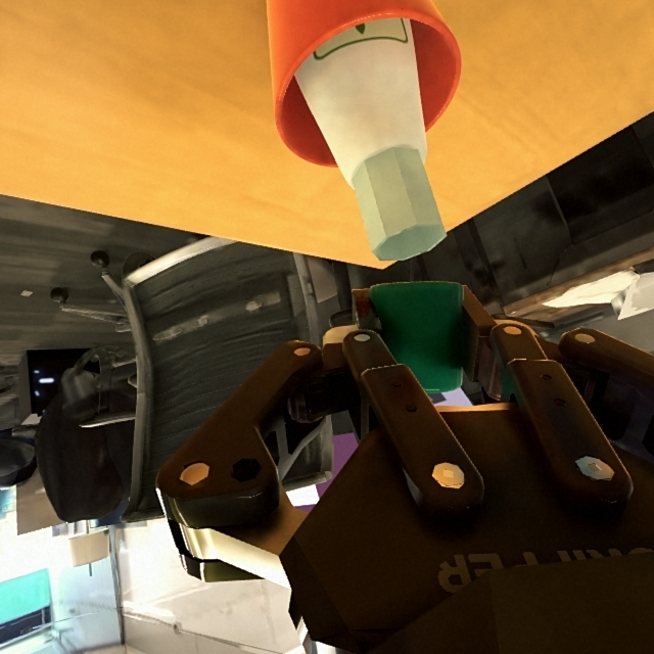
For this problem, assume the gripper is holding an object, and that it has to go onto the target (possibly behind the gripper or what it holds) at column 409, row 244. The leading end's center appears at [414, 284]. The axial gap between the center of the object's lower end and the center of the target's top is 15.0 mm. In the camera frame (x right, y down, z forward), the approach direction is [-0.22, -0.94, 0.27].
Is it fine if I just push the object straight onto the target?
Not yet. Tilt the object's rear end 16° to the right and 14° toward the viewer, pivoting on its leading end. Move the object 0.0025 m to the right and 0.0030 m toward the viewer. Then guide it straight on.
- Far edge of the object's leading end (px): [419, 287]
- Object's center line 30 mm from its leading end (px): [415, 364]
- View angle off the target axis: 67°
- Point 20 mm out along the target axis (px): [424, 292]
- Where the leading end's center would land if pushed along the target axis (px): [404, 249]
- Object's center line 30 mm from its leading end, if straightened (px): [438, 361]
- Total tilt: 21°
